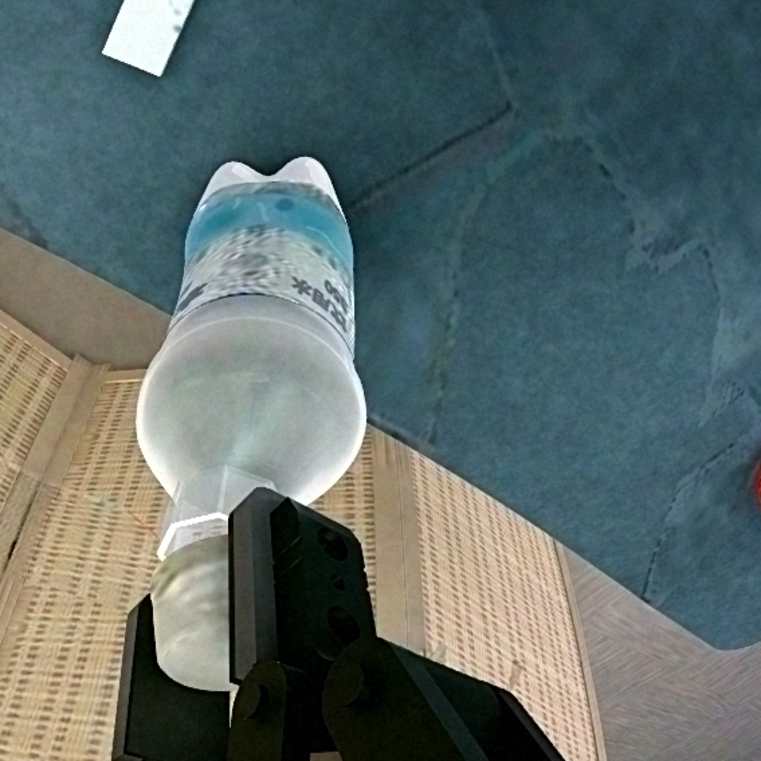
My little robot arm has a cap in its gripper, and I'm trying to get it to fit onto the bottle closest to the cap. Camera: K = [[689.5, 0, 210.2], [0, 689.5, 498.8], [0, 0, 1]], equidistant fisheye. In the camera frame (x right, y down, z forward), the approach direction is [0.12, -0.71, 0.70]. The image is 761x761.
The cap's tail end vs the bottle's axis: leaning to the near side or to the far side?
Far side
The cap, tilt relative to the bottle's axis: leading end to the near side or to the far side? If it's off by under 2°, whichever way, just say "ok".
Near side
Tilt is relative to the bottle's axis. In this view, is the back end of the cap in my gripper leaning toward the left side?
No
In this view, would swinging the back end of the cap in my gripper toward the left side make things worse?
No
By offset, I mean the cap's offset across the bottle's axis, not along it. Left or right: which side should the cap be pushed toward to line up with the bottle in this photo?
left
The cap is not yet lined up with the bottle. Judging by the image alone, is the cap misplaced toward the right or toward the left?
Toward the right
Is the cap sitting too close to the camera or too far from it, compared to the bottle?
Too far
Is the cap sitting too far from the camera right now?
Yes
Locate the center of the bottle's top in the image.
(221, 557)
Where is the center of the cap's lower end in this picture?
(230, 581)
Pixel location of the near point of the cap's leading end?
(239, 533)
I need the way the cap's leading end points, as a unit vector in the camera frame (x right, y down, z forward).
[-0.10, -0.76, 0.64]
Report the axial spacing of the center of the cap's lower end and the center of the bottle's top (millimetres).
5 mm
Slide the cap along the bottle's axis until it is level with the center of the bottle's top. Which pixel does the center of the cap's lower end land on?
(233, 562)
